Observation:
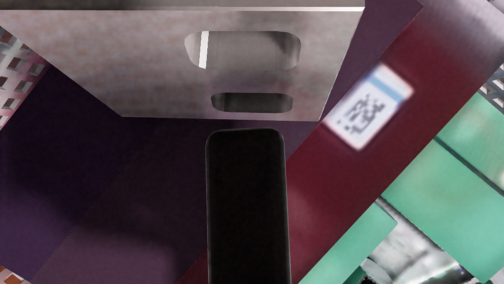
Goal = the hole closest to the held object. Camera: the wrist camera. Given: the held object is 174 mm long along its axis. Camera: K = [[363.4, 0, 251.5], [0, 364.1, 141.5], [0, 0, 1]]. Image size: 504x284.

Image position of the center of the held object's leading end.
(244, 131)
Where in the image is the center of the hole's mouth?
(251, 103)
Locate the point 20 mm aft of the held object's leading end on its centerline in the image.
(246, 197)
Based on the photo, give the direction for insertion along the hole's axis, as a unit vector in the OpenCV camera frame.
[0.04, -0.97, 0.24]
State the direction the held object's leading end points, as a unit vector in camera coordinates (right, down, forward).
[-0.04, -0.97, 0.22]
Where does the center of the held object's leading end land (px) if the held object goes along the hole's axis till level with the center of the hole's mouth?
(245, 107)
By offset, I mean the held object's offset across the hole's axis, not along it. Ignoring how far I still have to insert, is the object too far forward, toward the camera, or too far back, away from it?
It's too far back.
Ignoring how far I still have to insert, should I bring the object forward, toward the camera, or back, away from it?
I should bring it forward.
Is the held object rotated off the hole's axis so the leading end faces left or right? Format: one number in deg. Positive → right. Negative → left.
-5
